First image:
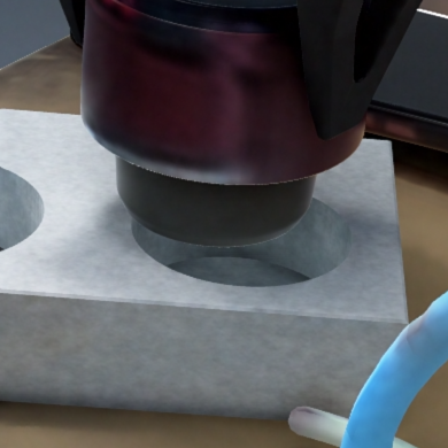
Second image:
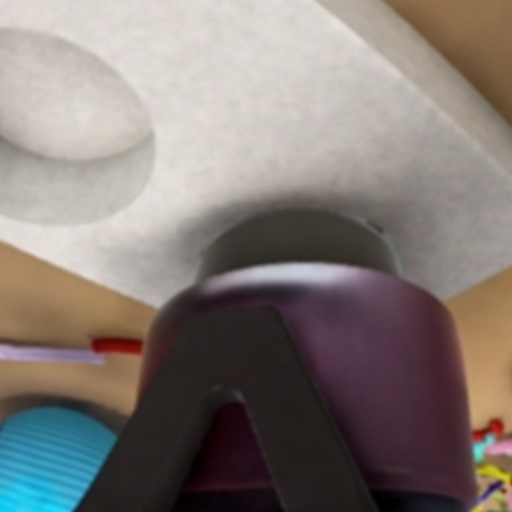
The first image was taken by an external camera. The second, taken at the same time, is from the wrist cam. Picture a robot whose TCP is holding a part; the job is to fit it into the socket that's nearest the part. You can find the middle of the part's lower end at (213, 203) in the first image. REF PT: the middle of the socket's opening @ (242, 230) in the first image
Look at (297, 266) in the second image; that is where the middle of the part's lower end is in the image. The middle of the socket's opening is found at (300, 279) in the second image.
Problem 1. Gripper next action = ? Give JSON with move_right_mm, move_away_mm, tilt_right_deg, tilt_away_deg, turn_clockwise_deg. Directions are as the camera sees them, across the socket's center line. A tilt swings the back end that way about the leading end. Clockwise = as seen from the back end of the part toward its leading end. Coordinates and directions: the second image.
{"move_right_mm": 0.6, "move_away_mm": 10.2, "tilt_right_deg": 1, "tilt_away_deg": 0, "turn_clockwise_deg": 0}
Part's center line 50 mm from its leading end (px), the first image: (227, 17)
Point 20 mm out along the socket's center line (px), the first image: (248, 157)
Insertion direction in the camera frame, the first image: [-0.11, 0.87, 0.48]
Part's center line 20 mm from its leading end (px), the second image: (298, 340)
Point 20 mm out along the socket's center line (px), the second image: (302, 348)
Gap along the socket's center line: 3 mm
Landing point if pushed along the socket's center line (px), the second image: (297, 256)
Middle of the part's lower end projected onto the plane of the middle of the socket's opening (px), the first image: (212, 214)
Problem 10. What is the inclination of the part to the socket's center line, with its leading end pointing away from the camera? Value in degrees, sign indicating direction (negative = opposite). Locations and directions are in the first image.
+1
